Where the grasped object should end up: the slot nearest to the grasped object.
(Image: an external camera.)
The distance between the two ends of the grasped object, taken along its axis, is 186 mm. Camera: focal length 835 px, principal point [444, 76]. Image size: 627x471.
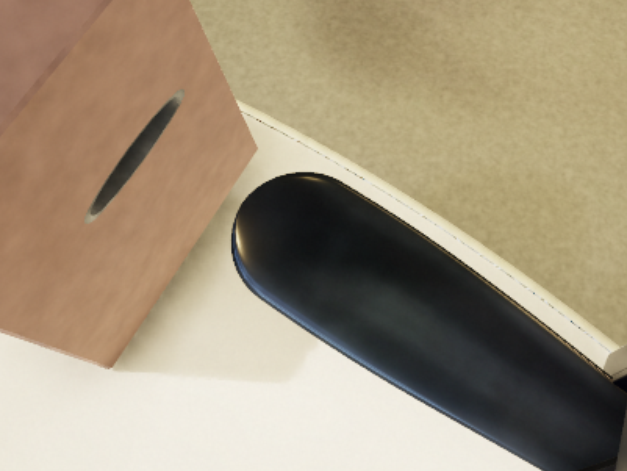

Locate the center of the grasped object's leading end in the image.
[243, 202]

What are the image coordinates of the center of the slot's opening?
[136, 153]

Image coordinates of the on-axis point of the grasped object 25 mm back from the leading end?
[391, 297]

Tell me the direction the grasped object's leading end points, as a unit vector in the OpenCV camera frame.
[-0.84, -0.54, 0.03]

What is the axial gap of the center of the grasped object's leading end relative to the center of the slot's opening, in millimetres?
22.6

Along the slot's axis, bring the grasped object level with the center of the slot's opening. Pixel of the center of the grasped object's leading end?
[113, 131]

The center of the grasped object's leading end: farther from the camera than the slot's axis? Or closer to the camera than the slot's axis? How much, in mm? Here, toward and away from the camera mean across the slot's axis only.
10.5 mm closer

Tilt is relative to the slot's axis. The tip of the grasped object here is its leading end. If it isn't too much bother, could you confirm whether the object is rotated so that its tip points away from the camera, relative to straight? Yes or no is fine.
No

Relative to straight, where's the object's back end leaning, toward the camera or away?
It's leaning away from the camera.

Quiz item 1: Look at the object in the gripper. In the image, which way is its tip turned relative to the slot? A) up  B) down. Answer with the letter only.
A

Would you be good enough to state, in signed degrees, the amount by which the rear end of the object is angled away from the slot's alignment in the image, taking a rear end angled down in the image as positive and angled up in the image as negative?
+4°

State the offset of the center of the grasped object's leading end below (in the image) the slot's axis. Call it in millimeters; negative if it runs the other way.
-1.3
